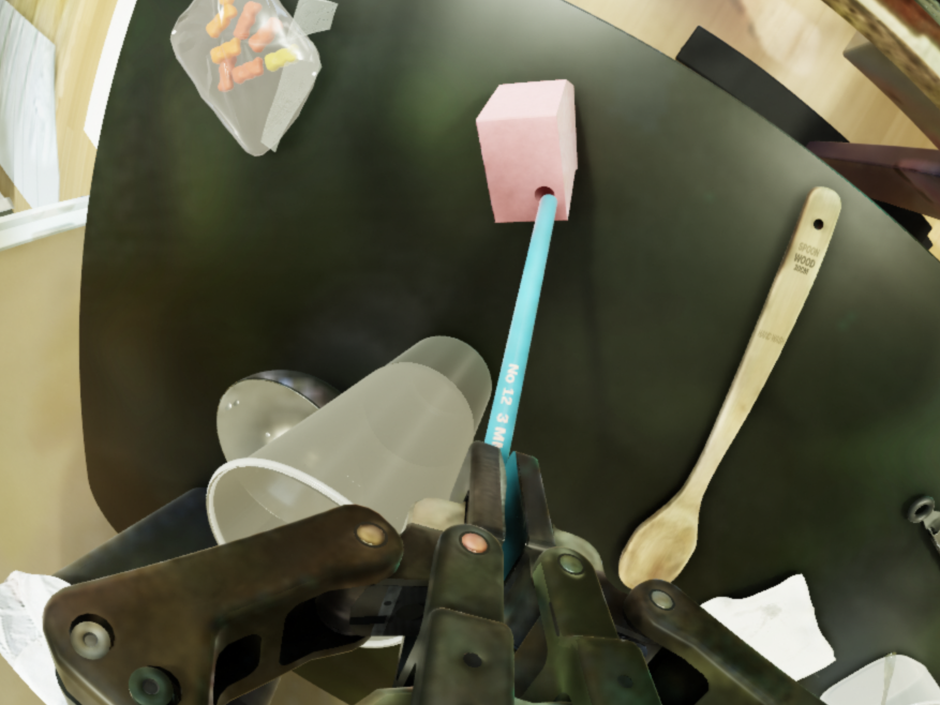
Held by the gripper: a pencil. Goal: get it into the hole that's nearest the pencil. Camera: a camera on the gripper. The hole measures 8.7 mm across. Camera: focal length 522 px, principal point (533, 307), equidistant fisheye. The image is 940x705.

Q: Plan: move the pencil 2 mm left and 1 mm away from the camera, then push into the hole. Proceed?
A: Not yet. Swing the pencil's rear end 6 degrees toward the camera, pivoting on its leading end. Then make that move, and guide it straight in.
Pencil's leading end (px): (549, 200)
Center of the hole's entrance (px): (544, 195)
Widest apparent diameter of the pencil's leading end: 17 px
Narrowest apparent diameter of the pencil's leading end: 14 px
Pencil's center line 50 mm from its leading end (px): (531, 283)
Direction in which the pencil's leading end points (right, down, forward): [0.15, -0.73, 0.67]
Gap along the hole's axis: 4 mm
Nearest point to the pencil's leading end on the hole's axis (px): (543, 200)
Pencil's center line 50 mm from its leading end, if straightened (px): (533, 271)
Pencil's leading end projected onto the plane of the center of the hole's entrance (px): (550, 195)
